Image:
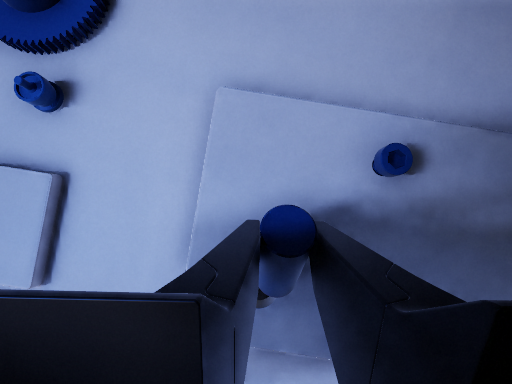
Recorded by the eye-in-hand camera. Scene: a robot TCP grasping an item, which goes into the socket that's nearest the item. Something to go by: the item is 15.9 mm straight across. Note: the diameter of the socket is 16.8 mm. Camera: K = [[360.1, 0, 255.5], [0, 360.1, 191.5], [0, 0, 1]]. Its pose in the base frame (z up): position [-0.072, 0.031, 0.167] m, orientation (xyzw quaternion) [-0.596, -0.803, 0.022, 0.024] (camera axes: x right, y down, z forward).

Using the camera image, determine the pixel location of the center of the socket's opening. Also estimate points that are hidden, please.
(258, 287)

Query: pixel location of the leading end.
(276, 277)

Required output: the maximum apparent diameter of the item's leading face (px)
41 px

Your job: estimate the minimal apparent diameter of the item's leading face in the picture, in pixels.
39 px

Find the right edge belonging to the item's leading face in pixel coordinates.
(296, 277)

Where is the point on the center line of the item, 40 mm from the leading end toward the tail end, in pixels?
(285, 241)

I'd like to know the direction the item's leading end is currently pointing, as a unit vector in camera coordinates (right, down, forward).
[-0.02, 0.48, 0.88]

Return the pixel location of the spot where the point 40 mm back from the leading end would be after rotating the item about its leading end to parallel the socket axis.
(285, 301)

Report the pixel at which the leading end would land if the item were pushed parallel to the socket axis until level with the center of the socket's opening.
(275, 274)

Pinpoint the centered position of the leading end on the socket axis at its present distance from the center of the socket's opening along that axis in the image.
(258, 290)

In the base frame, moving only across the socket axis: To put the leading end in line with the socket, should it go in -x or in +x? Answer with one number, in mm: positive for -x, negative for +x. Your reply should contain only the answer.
-6.9

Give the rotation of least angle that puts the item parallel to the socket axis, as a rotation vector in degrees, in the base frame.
[-7, 24, 0]

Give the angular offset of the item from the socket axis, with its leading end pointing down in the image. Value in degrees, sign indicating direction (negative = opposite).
25

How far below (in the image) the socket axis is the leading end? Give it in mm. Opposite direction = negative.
-5.1

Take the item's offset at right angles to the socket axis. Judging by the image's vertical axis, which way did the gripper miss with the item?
Up

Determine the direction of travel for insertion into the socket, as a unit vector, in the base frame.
[0.00, 0.00, -1.00]

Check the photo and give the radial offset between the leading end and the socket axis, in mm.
8.5 mm
